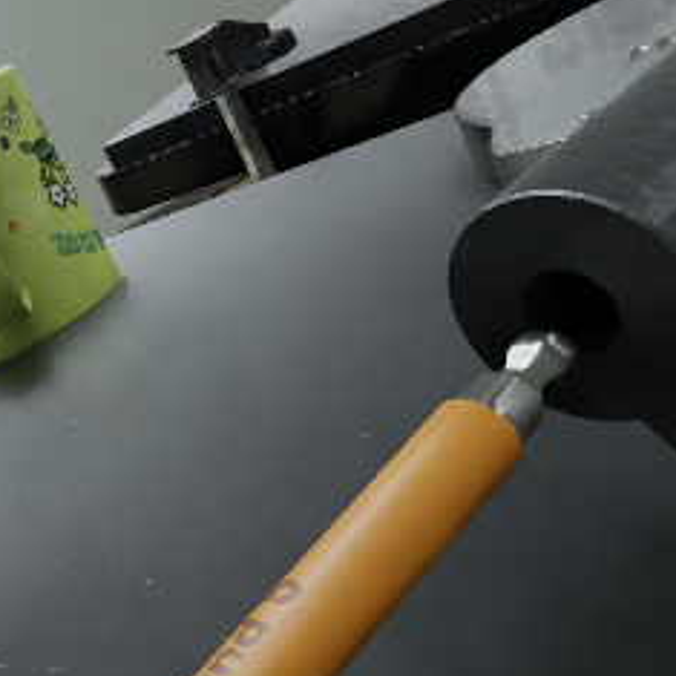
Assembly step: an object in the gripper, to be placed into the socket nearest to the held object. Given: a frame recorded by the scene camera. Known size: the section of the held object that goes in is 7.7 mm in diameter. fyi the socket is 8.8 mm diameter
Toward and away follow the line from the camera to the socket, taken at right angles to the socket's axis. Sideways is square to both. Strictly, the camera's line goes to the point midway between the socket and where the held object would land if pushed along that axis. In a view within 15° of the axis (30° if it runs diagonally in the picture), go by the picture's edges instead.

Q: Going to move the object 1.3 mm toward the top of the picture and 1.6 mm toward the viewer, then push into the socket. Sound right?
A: Not yet. Tilt the object's back end 3 deg toward the top of the picture and 8 deg toward the viewer, pivoting on its leading end. Then make that move, and guide it straight in.
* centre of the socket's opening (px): (568, 312)
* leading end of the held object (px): (556, 346)
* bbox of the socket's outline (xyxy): [520, 269, 620, 354]
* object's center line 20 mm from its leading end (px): (426, 495)
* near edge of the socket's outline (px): (598, 283)
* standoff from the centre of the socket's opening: 2.5 mm
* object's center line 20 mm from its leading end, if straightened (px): (428, 473)
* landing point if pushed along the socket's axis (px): (571, 332)
